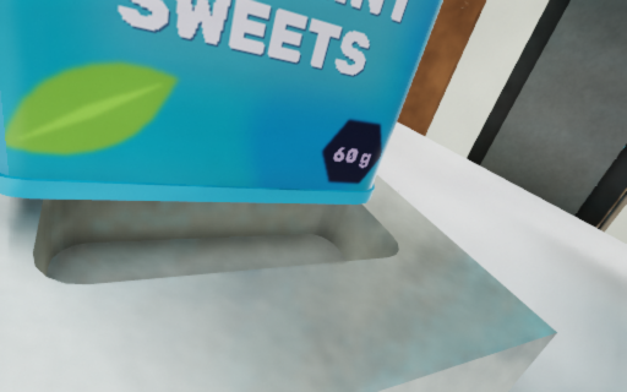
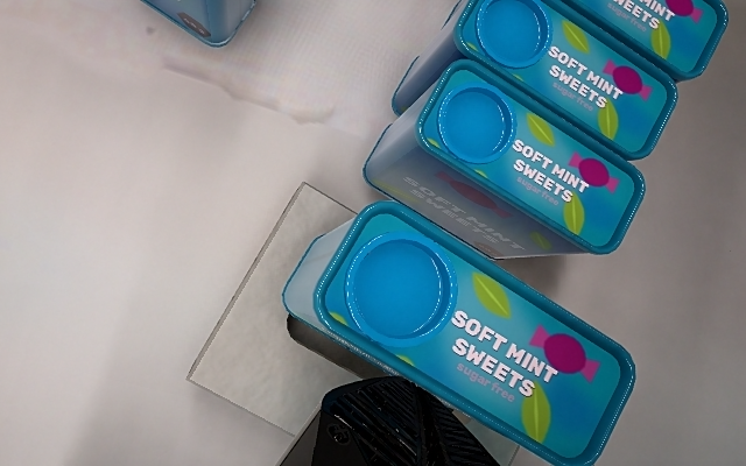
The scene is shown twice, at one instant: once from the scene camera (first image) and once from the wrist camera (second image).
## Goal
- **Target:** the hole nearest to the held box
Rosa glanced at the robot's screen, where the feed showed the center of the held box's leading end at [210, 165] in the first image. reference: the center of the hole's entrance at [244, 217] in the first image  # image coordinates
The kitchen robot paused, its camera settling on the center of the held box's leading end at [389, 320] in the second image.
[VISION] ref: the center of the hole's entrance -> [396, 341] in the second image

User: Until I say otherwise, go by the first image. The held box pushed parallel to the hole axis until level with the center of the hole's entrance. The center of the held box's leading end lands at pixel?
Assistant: [203, 207]

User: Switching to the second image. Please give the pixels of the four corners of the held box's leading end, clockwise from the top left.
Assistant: [321, 225], [498, 336], [456, 414], [273, 304]

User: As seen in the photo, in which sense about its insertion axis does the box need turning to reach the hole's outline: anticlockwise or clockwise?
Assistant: anticlockwise

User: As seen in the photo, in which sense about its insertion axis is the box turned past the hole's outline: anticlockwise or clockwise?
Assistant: clockwise

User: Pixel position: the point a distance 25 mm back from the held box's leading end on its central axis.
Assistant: [405, 323]

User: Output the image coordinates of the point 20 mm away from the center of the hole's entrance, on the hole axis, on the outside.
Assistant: [409, 346]

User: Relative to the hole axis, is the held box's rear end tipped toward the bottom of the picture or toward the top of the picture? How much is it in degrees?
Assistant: 1° up

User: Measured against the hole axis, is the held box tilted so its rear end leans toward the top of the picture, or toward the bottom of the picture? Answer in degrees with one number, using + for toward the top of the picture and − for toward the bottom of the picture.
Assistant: 1

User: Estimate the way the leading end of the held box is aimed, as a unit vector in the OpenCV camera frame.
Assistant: [-0.21, 0.09, 0.97]

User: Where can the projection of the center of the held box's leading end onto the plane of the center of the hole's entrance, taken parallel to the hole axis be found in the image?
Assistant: [382, 318]

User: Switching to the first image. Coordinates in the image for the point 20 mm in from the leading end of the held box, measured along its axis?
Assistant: [223, 86]

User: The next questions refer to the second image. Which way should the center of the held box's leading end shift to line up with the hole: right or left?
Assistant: right

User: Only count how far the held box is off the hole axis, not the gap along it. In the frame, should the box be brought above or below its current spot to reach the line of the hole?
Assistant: Below

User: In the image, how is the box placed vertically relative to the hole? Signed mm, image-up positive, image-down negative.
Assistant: +9.4 mm

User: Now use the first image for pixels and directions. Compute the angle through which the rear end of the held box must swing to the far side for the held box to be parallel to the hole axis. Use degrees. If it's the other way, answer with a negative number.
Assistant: -1

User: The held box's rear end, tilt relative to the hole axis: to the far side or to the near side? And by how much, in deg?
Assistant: 1° to the far side
